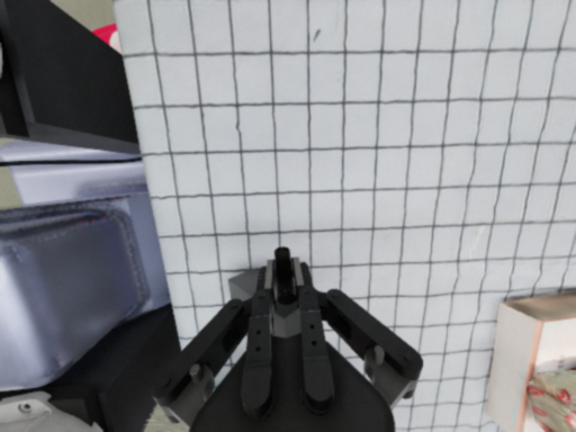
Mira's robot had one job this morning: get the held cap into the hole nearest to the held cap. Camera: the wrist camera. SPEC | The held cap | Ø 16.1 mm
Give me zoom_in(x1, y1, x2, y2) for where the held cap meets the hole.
zoom_in(230, 220, 350, 340)
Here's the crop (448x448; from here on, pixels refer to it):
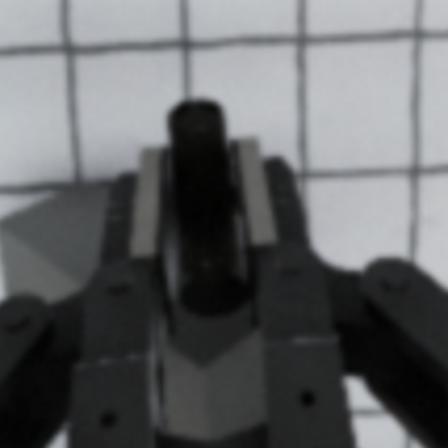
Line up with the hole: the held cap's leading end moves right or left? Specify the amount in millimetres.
0 mm
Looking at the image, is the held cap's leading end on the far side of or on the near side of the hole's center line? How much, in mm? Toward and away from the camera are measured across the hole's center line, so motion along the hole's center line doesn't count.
Far side, 7 mm
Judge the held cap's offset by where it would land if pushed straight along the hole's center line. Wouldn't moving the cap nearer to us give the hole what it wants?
Yes
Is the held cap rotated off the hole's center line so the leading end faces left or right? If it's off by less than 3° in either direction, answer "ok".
ok
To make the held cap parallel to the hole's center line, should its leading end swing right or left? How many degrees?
Left, 1°
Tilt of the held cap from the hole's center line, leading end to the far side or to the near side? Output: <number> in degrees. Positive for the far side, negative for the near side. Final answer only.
10
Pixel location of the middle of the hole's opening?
(214, 293)
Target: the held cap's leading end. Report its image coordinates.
(211, 259)
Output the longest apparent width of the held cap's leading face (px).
63 px
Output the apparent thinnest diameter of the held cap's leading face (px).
45 px
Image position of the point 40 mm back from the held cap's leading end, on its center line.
(197, 126)
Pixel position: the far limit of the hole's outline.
(212, 272)
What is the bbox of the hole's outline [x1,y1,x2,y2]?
[179, 272, 250, 317]
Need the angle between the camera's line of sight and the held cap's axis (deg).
48°
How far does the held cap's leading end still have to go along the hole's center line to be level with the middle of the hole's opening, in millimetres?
5 mm
